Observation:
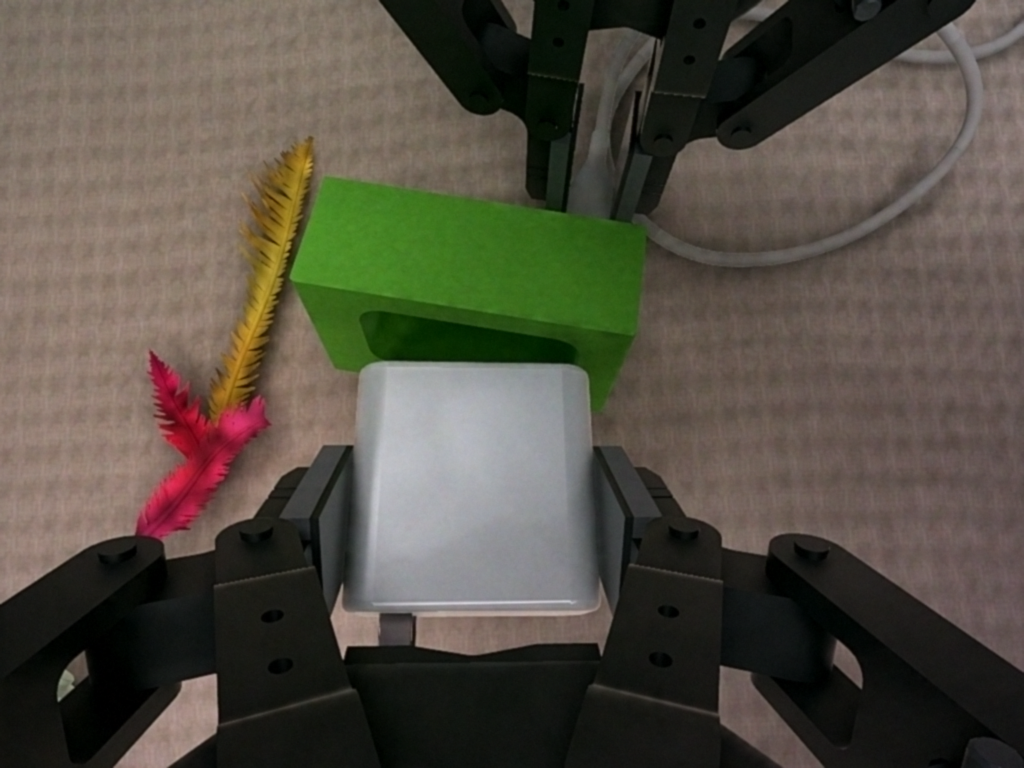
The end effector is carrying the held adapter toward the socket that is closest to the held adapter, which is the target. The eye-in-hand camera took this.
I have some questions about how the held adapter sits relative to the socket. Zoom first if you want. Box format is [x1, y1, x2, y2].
[320, 140, 860, 680]
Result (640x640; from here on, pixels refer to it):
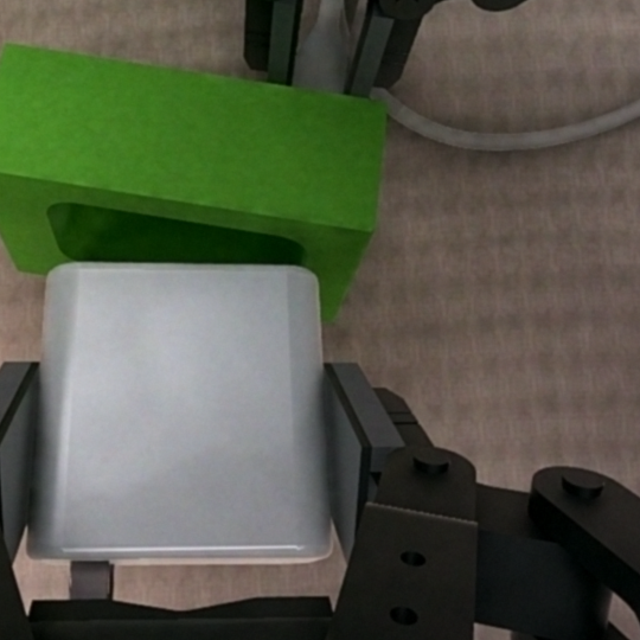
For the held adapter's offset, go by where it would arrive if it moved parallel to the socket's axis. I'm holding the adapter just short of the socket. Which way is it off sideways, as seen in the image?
Right.
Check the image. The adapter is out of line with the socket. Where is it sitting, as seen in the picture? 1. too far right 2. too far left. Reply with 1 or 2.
1
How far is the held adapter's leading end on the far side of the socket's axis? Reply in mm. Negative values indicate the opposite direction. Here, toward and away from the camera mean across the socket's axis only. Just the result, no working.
-5.0
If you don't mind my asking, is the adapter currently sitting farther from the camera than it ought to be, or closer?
closer
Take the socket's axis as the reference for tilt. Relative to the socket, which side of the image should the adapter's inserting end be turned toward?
Right
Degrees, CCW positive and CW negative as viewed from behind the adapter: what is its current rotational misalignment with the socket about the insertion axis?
-2°
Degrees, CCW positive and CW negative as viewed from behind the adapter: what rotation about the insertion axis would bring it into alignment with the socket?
2°
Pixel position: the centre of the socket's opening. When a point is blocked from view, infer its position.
(177, 252)
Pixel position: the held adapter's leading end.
(183, 287)
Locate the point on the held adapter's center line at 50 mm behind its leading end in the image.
(180, 551)
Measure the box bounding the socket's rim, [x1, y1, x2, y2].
[40, 197, 312, 299]
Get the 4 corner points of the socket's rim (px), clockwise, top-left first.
(40, 197), (312, 241), (295, 299), (63, 261)
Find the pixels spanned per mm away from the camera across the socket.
2.0
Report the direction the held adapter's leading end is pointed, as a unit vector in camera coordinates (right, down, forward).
[-0.01, -0.93, 0.36]
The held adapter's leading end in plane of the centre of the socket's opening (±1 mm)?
No
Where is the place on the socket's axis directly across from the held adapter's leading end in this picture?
(168, 293)
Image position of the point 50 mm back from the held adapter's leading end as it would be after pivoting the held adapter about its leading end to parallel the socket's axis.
(131, 546)
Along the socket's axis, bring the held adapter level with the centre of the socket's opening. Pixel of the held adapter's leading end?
(192, 244)
